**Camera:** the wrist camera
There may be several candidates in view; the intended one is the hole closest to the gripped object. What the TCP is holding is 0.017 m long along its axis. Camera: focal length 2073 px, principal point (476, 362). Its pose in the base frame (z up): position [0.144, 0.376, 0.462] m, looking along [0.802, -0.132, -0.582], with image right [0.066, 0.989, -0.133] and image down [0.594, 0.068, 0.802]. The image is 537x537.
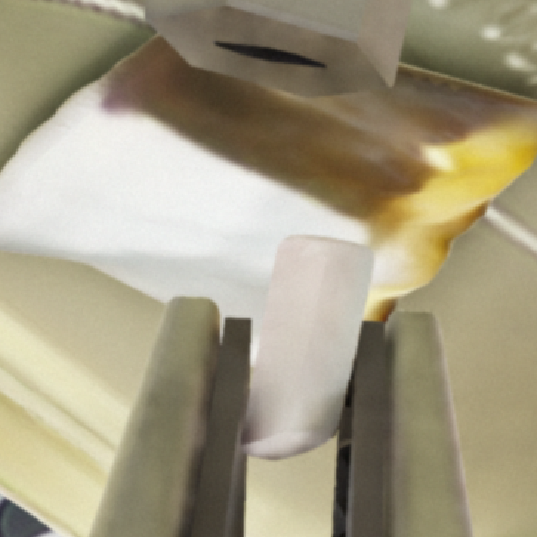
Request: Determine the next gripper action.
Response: Tilt the gripped object's back end 4 degrees farther from the camera, pivoting on its leading end. Move the gripped object 7.0 mm left and 2.9 mm closer to the camera. Then push it straight in.

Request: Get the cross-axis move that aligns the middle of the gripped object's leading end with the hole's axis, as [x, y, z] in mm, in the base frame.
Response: [-4.4, -6.0, 1.4]

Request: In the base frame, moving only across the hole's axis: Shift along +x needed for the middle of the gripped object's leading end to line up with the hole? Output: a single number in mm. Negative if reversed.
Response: -4.4

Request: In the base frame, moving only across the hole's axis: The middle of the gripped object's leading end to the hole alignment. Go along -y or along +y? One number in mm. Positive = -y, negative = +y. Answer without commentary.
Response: 6.0

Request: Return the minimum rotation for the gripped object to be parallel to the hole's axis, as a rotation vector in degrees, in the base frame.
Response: [1, 4, 0]

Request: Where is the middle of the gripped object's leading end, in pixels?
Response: (329, 237)

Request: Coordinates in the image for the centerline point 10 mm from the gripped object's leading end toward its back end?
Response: (302, 368)

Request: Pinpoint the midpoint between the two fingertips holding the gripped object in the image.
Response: (296, 452)

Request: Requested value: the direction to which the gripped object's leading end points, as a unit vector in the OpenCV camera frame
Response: [0.18, -0.95, 0.25]

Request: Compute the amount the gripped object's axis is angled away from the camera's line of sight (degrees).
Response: 73

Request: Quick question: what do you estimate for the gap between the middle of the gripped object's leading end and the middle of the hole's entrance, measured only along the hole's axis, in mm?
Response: 11.5

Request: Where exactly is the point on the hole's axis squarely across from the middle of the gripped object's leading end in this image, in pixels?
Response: (235, 206)

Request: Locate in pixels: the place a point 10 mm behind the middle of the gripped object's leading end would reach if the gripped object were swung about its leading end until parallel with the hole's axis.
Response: (301, 370)

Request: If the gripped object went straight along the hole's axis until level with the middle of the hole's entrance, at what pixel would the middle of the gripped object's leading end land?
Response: (362, 88)
